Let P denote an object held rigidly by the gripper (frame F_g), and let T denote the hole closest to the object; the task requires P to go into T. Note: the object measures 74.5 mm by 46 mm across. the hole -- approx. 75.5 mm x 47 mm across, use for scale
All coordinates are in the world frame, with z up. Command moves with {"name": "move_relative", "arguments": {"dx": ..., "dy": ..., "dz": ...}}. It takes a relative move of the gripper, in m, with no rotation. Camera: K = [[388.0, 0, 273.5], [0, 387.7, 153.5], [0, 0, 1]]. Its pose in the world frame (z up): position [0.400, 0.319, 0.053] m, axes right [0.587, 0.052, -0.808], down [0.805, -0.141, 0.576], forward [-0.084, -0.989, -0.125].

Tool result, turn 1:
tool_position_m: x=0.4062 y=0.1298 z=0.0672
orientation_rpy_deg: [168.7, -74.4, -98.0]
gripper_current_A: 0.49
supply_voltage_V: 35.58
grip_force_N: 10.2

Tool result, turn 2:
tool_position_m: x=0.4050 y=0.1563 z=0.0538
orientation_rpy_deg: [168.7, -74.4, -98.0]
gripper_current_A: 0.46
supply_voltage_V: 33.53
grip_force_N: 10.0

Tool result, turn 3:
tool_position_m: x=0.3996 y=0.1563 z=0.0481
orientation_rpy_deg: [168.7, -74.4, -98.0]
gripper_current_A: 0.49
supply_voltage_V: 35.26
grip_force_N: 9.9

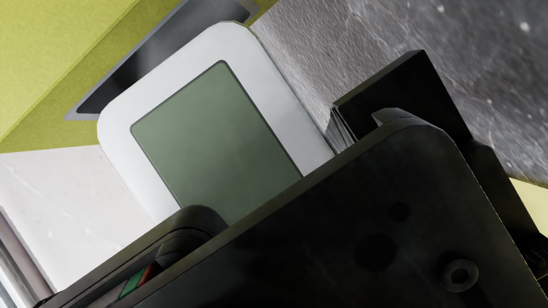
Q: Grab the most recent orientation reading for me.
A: [168.7, -74.4, -98.0]
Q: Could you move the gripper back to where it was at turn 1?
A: {"name": "move_relative", "arguments": {"dx": 0.0066, "dy": -0.0265, "dz": 0.0191}}
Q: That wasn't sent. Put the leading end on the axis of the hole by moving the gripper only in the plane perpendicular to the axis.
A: {"name": "move_relative", "arguments": {"dx": 0.0000, "dy": 0.0008, "dz": -0.0001}}
